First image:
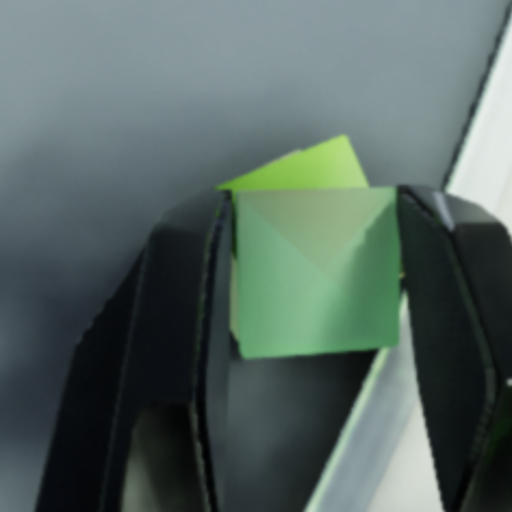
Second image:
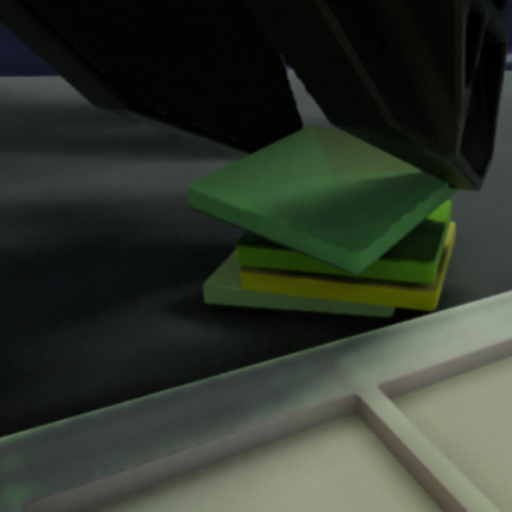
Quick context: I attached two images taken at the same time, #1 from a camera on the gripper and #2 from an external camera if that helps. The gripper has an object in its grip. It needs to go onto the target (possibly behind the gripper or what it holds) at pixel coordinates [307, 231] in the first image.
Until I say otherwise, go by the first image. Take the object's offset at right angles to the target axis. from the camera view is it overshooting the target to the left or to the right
to the right
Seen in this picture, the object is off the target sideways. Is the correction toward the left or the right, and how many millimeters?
Toward the left, 1.0 mm
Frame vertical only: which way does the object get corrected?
Toward the top
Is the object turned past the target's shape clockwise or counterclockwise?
clockwise
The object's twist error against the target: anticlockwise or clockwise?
The twist error is clockwise.
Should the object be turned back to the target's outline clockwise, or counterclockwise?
counterclockwise
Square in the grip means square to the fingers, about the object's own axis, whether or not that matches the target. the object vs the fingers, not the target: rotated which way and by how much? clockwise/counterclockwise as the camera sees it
counterclockwise, 2°
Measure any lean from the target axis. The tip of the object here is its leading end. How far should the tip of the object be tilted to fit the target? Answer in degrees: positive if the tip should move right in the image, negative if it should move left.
+7°
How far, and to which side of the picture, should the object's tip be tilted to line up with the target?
7° to the right
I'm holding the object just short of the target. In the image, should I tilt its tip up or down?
Down
